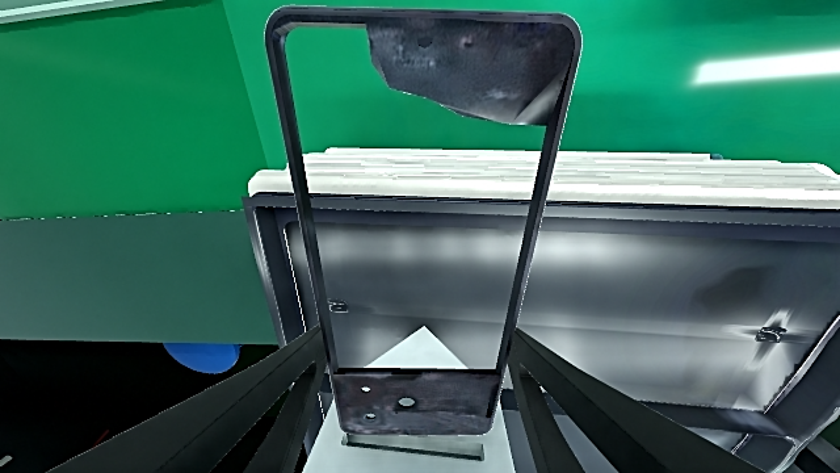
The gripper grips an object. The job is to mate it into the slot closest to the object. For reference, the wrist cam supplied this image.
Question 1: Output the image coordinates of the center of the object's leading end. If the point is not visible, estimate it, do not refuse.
[416, 429]
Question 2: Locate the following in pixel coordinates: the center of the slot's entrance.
[411, 444]
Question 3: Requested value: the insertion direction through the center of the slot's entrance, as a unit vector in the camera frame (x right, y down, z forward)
[-0.01, 0.93, 0.36]
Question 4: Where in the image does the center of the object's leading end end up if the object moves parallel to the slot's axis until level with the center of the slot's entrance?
[416, 449]
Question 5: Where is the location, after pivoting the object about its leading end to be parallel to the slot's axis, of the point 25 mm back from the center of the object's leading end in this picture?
[416, 397]
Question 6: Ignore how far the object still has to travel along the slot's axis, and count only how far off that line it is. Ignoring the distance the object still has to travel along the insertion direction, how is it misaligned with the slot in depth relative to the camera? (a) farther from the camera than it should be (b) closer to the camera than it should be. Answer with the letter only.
b
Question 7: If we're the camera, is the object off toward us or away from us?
toward us
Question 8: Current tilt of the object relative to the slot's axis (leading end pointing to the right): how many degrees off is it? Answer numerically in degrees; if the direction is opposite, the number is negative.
-1
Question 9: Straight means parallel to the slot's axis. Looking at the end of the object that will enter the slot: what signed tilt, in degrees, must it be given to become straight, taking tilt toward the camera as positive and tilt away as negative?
3°
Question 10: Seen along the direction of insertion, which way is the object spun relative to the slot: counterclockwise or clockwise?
It's spun counterclockwise.
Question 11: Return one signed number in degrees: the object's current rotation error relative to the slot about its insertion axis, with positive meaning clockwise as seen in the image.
-5
